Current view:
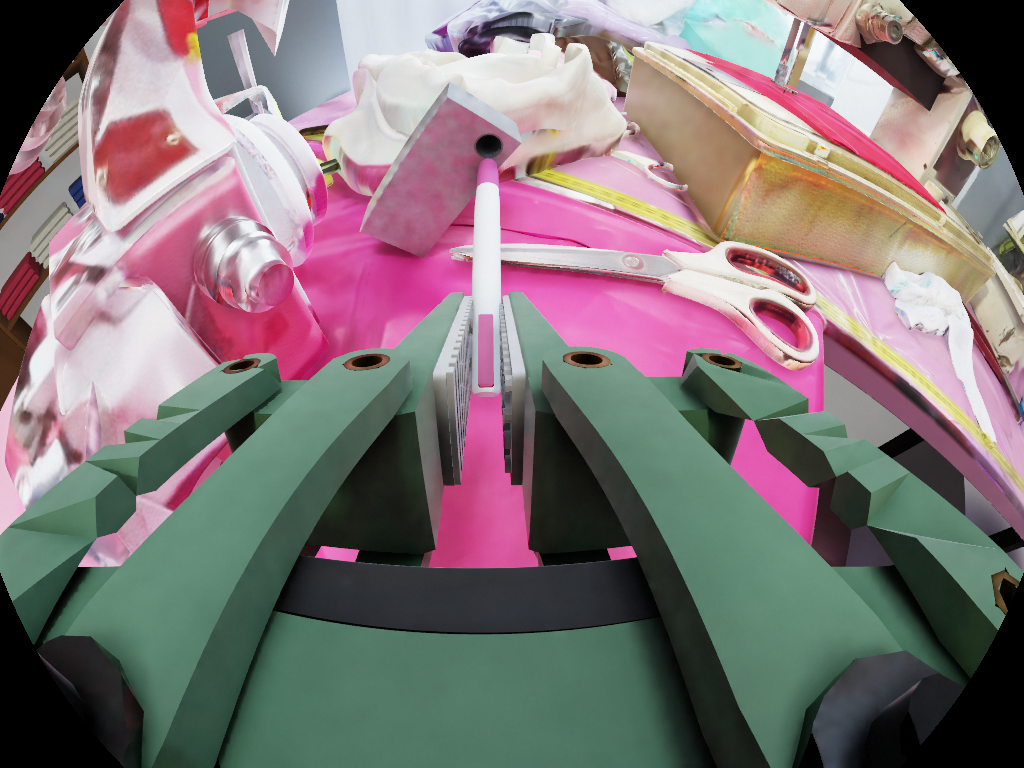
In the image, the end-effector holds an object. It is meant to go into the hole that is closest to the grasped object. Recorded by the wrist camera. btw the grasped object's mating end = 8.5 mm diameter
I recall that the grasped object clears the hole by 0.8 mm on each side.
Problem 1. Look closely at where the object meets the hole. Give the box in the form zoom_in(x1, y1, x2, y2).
zoom_in(450, 100, 560, 210)
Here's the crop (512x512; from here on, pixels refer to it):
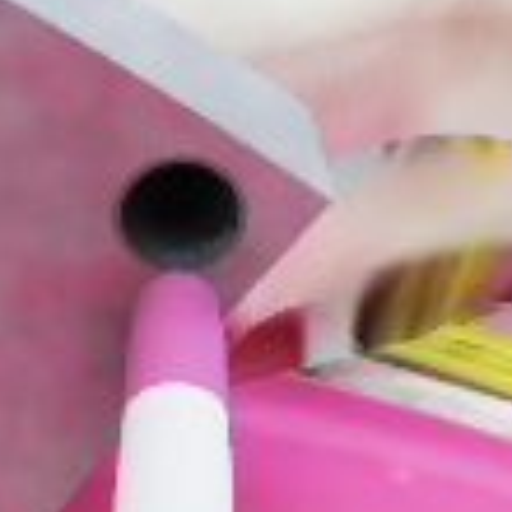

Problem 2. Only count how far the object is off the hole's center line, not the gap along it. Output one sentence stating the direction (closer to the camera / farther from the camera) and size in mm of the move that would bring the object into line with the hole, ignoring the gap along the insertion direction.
Move it 7.1 mm closer to the camera.

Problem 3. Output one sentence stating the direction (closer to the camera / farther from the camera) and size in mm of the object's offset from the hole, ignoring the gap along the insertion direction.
The object is 7.1 mm farther from the camera.

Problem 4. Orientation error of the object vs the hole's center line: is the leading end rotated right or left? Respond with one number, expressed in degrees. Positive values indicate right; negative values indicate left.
4.5

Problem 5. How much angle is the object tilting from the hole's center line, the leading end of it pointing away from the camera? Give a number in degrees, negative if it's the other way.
-13.5

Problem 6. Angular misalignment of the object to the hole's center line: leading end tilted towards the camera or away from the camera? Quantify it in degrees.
Towards, 13.5 degrees
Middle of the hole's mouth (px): (180, 214)
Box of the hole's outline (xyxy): [119, 162, 240, 265]
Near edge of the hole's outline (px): (174, 163)
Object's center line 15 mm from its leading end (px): (175, 403)
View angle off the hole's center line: 24.7 degrees
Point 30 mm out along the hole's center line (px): (199, 380)
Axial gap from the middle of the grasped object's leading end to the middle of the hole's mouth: 0.6 mm
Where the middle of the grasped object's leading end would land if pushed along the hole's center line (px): (177, 285)
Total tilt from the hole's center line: 14.2 degrees
